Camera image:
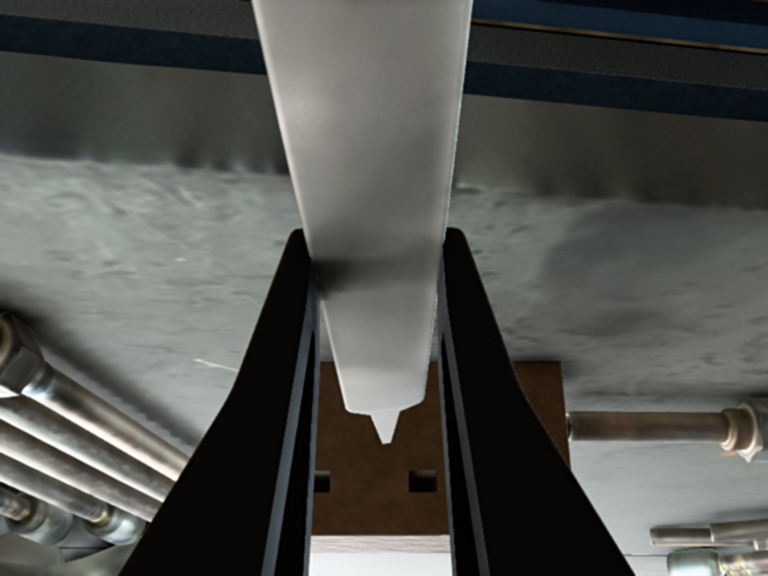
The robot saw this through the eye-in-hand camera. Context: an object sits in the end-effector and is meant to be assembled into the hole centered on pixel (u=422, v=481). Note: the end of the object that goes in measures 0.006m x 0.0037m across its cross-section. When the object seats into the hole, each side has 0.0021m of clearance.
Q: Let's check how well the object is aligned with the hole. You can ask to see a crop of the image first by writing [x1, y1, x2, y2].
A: [330, 370, 490, 530]
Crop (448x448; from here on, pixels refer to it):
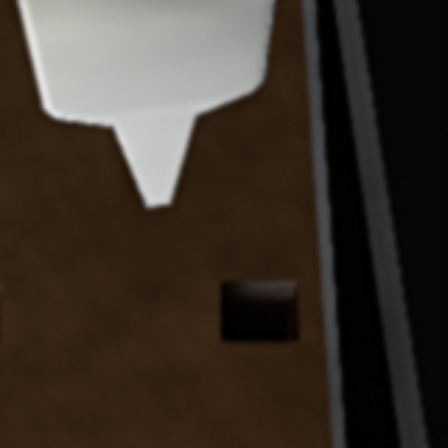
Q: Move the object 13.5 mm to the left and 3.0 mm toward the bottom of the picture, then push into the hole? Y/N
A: No. That move goes the wrong way. Swing the object's tail end 5° toward the top of the picture, pivoting on its leading end. Twist it 7° clockwise, as seen from its tail end. Move the object 13.5 mm to the right and 3.0 mm toward the bottom of the picture. Then guide it straight in.
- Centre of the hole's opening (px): (259, 311)
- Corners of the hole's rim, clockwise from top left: (220, 281), (297, 281), (299, 340), (220, 341)
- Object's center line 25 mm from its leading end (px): (154, 151)
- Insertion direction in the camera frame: [0.00, 0.43, 0.90]
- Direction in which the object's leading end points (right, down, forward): [0.01, 0.35, 0.94]
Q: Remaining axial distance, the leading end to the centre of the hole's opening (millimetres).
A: Hard to tell from nearly end-on: roughly 26 to 60 mm. A look from the side would help.
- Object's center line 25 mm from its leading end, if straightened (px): (158, 131)
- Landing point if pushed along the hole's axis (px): (156, 288)
